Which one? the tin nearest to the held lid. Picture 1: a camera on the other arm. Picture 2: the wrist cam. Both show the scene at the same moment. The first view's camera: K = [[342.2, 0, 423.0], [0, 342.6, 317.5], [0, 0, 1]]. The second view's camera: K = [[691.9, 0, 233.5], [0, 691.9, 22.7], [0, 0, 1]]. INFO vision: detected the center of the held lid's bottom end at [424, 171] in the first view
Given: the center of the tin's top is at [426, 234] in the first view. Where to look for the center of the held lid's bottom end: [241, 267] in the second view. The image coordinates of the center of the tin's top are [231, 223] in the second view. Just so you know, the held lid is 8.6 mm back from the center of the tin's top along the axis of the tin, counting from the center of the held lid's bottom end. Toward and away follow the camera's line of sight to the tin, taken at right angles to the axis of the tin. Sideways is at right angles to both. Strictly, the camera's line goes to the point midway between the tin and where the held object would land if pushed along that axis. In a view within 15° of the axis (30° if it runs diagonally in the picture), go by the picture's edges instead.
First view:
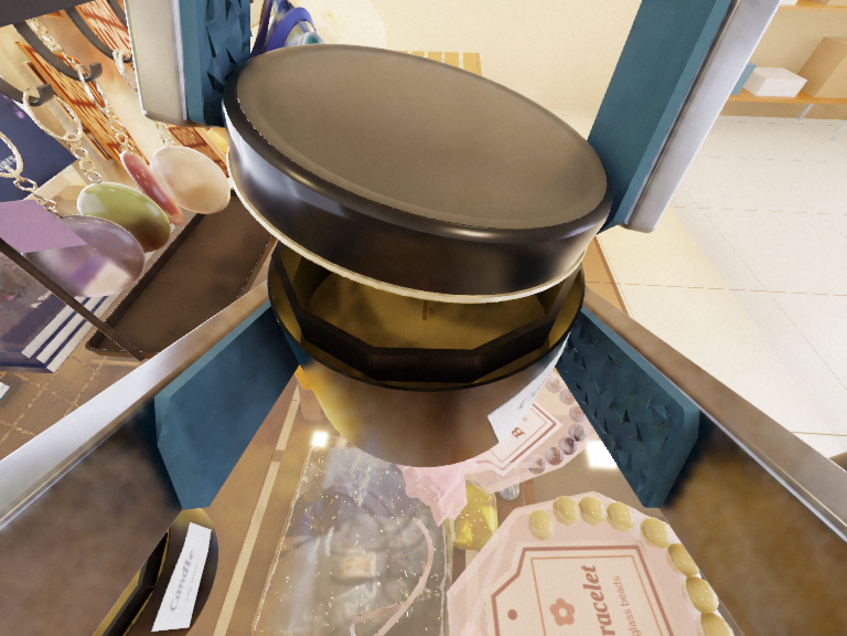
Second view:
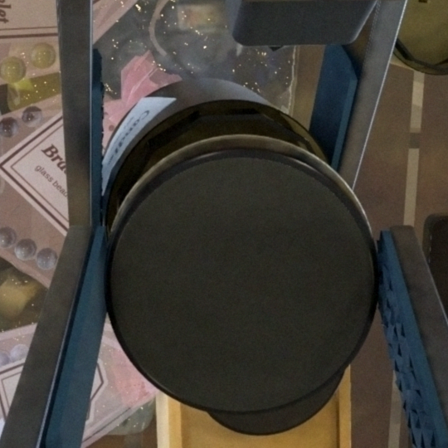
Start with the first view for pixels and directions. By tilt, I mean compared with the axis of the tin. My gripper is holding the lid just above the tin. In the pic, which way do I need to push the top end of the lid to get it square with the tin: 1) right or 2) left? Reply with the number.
2
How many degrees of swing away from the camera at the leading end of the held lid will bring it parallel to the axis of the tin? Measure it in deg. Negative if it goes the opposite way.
-0.5
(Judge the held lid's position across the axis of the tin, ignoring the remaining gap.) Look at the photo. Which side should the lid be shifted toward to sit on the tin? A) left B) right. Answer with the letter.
B
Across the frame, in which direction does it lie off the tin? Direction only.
left
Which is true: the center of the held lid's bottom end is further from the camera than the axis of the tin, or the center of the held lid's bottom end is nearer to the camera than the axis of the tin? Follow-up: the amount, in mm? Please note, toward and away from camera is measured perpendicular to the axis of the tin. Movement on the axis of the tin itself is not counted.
Further, 8.2 mm
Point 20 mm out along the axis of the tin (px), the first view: [428, 126]
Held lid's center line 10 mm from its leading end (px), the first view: [437, 117]
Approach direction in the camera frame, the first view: [-0.01, 0.64, 0.77]
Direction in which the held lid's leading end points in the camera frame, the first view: [-0.22, 0.61, 0.76]
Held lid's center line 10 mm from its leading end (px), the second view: [241, 285]
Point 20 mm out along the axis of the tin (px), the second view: [250, 253]
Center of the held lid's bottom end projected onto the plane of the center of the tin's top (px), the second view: [233, 253]
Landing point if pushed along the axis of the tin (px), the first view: [423, 210]
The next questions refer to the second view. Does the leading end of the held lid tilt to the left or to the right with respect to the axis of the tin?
Right
